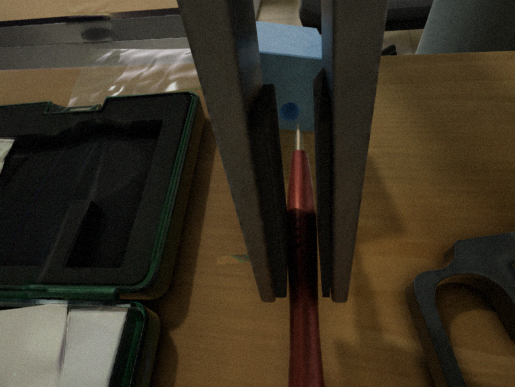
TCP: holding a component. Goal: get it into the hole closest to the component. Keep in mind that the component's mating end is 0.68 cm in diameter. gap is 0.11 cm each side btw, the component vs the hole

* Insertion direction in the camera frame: [-0.02, -0.68, 0.73]

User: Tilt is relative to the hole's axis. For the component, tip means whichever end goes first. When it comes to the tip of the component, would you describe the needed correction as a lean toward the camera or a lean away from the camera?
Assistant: Away

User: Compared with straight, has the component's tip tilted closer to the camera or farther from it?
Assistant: Closer to the camera.

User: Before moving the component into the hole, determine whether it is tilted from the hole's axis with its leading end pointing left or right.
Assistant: Right

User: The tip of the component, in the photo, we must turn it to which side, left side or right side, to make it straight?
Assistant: left

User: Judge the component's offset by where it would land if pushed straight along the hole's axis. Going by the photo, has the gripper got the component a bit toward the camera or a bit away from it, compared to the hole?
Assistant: A bit away from the camera, 3 mm.

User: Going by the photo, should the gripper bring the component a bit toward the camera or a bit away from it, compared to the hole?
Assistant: A bit toward the camera, 3 mm.
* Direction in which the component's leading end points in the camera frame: [0.06, -0.80, 0.60]
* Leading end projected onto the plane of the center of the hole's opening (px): (297,116)
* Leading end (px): (298,122)
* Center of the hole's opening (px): (289,112)
